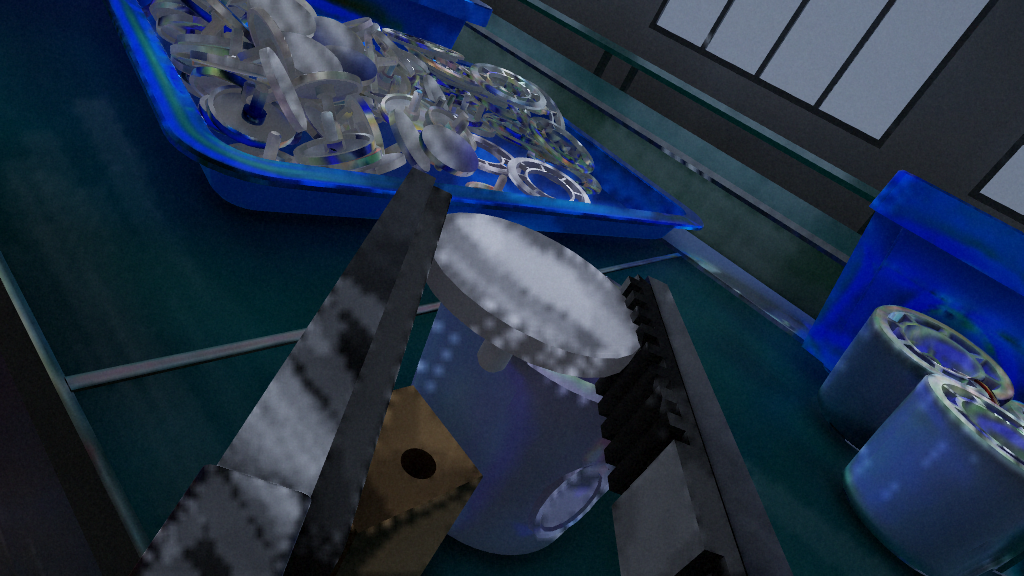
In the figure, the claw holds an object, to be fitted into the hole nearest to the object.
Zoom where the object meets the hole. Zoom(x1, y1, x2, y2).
zoom(270, 186, 660, 576)
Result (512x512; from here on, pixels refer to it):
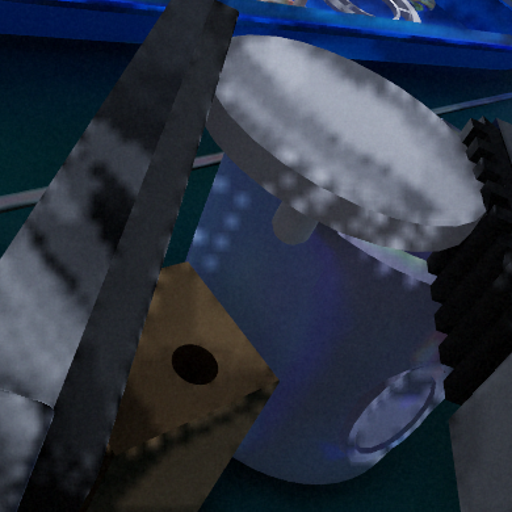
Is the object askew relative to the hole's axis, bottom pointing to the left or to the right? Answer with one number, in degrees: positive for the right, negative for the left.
0
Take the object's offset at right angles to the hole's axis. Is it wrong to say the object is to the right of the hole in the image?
No
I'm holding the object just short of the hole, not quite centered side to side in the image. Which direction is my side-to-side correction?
Leftward.
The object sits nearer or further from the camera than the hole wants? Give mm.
Nearer, 3.1 mm.
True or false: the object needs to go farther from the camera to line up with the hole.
True
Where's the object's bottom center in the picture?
(286, 235)
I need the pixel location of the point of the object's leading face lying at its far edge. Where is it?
(291, 225)
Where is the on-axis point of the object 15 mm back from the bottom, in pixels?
(347, 128)
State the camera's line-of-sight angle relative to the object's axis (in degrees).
57°
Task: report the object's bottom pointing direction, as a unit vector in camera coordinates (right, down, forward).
[-0.44, 0.80, 0.42]
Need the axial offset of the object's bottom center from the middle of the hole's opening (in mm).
27.2 mm
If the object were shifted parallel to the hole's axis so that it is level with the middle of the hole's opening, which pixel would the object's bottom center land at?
(200, 388)
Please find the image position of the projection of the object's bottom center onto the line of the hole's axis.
(277, 212)
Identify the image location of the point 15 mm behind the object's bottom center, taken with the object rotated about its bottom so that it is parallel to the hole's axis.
(346, 129)
